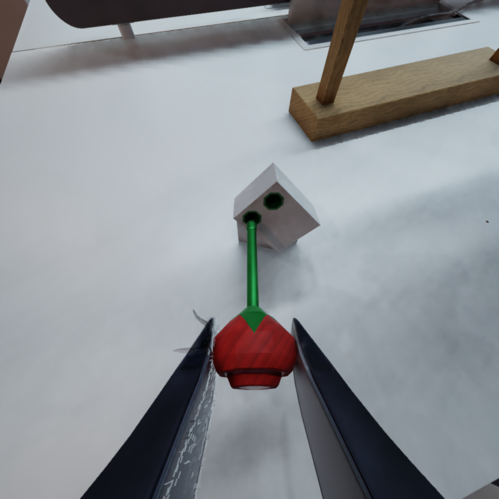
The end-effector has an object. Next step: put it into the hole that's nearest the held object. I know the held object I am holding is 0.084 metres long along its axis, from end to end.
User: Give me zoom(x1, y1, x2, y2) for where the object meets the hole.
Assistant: zoom(200, 180, 300, 280)
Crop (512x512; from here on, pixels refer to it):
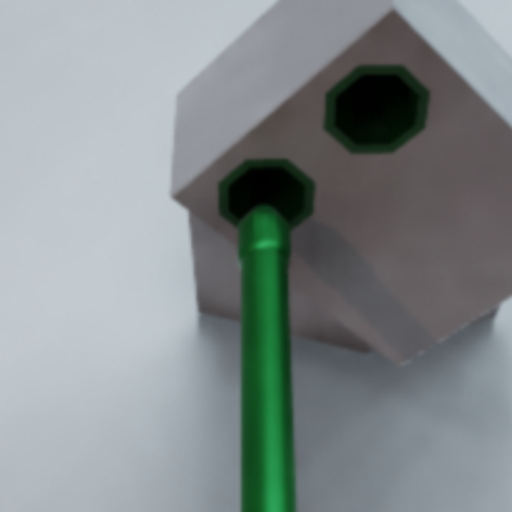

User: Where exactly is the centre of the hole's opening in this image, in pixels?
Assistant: [266, 198]

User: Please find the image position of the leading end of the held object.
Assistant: [263, 211]

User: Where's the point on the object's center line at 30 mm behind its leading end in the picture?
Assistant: [267, 418]

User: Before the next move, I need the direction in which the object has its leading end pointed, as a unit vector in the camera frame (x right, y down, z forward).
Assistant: [-0.01, -0.78, 0.62]

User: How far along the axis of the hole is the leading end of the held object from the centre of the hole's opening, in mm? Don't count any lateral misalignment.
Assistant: 4 mm

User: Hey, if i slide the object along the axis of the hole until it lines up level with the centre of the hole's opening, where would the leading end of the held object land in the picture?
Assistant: [262, 187]

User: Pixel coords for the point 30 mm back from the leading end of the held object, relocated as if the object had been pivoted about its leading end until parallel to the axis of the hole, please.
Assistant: [268, 403]

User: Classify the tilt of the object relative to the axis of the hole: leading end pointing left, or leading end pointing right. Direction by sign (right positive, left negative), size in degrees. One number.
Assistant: 0

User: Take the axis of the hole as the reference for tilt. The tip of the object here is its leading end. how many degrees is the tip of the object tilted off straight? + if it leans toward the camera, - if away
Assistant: +5°

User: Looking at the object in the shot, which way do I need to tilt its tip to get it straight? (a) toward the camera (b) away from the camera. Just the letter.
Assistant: b

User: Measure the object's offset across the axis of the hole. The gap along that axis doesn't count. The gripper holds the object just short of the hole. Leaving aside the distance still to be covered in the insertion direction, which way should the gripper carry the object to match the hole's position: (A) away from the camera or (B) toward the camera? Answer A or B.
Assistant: A

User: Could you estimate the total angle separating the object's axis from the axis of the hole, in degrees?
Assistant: 5°
